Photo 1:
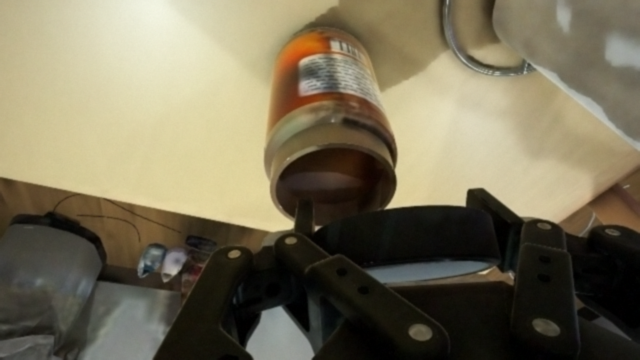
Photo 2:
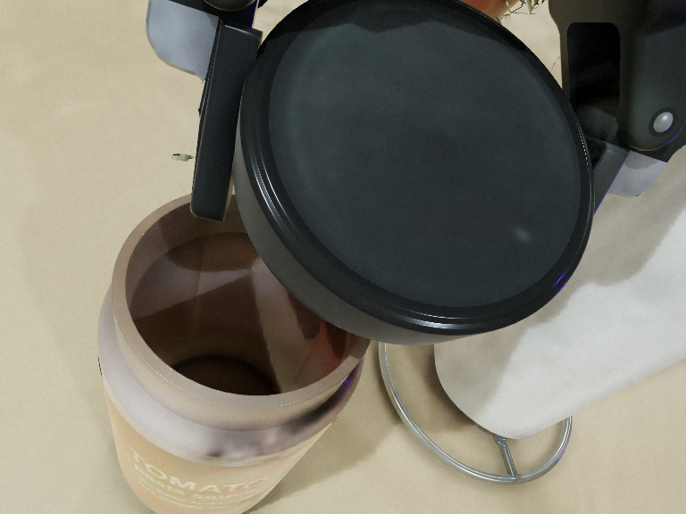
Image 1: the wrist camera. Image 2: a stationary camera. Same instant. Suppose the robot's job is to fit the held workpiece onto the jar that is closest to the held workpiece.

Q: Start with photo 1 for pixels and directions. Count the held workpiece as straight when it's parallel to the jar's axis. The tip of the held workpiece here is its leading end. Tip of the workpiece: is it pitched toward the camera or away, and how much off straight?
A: Toward, 22°
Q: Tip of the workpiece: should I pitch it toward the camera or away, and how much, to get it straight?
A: Away, 22°
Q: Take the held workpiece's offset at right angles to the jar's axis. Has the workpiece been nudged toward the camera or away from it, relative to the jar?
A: Toward it
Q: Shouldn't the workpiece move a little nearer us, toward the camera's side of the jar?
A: No
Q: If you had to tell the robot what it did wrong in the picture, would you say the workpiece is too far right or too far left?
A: I'd say it's too far right.
